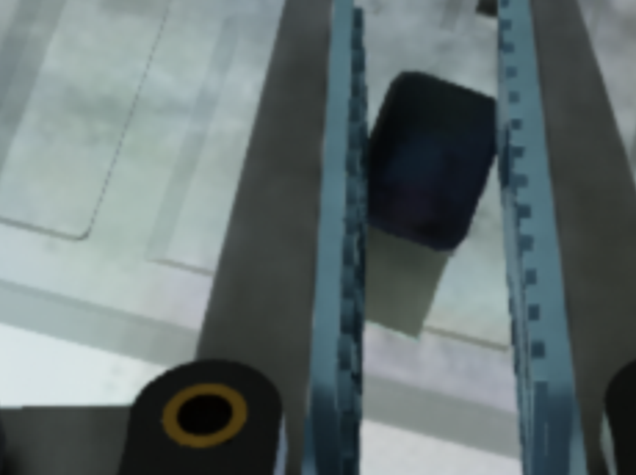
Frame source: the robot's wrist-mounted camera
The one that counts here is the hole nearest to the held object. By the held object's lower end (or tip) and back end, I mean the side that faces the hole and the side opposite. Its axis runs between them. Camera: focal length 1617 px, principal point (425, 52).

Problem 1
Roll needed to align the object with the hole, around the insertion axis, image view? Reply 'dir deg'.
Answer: ccw 5
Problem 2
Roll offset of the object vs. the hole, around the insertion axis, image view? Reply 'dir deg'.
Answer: cw 5
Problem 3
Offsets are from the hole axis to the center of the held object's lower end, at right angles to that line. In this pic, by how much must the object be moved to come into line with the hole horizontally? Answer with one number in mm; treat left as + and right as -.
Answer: -7.2 mm
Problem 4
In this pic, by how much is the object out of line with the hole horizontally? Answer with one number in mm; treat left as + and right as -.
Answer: +7.2 mm
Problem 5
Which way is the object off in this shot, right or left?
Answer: It's off to the left.
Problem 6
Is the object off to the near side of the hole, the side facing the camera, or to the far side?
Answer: near
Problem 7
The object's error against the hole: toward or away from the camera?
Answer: Toward
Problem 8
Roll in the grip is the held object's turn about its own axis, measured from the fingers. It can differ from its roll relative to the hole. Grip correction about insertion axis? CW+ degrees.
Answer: -21°
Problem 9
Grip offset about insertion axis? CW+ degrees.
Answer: +21°
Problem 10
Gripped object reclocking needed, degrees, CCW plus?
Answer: +21°
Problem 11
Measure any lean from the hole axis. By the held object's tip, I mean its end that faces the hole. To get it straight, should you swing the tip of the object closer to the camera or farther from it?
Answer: closer
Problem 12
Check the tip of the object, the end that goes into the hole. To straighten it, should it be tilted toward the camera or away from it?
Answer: Toward the camera
